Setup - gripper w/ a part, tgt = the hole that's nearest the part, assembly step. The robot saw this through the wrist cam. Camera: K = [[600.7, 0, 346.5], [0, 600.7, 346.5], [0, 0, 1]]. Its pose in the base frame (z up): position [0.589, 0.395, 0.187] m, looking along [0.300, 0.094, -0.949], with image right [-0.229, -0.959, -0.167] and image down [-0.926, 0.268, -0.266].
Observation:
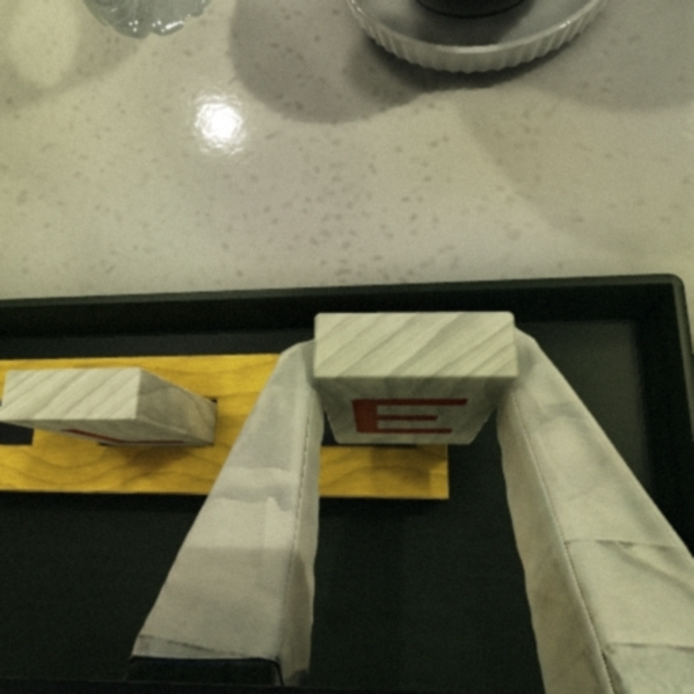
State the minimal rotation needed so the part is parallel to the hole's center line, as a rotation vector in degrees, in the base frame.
[-7, -3, 0]
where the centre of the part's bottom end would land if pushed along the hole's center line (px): [406, 427]
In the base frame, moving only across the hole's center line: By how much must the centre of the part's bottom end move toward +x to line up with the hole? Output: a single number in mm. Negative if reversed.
5.4
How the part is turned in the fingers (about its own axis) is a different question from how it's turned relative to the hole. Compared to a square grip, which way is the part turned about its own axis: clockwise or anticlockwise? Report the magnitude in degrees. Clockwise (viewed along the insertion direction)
0 degrees
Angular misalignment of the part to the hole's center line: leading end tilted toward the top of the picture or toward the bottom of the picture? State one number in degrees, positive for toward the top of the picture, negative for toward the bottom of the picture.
-5
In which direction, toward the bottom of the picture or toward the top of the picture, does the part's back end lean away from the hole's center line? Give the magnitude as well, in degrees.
up, 5 degrees
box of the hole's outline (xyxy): [286, 395, 417, 447]
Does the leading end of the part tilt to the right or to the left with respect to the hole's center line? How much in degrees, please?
left, 7 degrees
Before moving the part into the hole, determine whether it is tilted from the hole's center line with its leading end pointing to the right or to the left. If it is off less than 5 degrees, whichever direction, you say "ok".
left
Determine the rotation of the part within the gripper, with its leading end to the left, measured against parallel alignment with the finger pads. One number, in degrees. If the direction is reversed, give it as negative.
0
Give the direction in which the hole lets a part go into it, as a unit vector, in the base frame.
[0.00, 0.00, -1.00]
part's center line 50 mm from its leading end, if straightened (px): [380, 378]
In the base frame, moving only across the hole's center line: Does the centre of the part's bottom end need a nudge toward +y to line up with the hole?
yes
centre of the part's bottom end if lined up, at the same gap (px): [344, 415]
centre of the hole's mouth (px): [351, 421]
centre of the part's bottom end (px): [403, 420]
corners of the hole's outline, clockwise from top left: [289, 396], [416, 395], [417, 447], [286, 447]
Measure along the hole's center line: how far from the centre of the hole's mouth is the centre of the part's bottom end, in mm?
Unclear when looking along the axis: roughly 1 to 19 mm. A side view would settle it.
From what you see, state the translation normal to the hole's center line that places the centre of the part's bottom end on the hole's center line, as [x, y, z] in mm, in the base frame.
[5.4, 14.3, 0.0]
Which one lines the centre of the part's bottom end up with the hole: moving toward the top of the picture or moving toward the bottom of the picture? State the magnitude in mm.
up, 1.9 mm
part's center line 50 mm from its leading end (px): [412, 355]
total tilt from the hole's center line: 8 degrees
